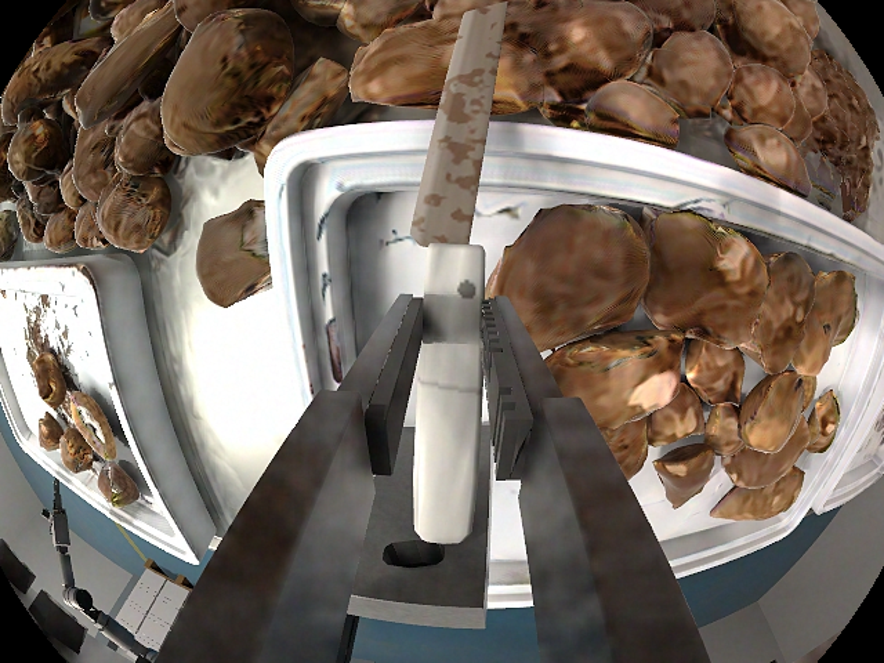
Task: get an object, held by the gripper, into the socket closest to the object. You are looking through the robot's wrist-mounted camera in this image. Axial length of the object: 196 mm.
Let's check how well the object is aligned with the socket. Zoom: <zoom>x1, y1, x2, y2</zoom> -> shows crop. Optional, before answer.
<zoom>290, 290, 610, 610</zoom>
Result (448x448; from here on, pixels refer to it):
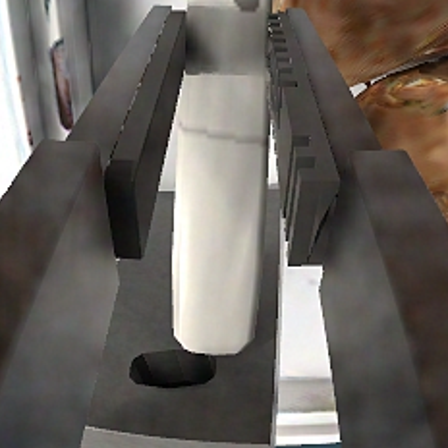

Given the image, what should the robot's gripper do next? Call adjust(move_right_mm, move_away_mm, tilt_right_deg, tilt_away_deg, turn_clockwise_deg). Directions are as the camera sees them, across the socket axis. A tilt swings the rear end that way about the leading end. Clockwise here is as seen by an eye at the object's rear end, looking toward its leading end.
adjust(-11.3, 3.2, -13, -12, 0)

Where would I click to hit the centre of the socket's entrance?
(172, 368)

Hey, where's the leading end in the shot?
(212, 349)

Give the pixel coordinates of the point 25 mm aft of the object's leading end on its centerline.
(218, 268)

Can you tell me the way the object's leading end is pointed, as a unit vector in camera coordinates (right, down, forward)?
[-0.05, 0.99, 0.10]

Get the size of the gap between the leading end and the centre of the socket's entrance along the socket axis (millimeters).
8.6

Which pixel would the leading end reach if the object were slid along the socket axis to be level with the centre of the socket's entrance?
(216, 367)

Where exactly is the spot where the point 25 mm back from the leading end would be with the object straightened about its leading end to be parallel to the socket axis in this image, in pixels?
(198, 286)
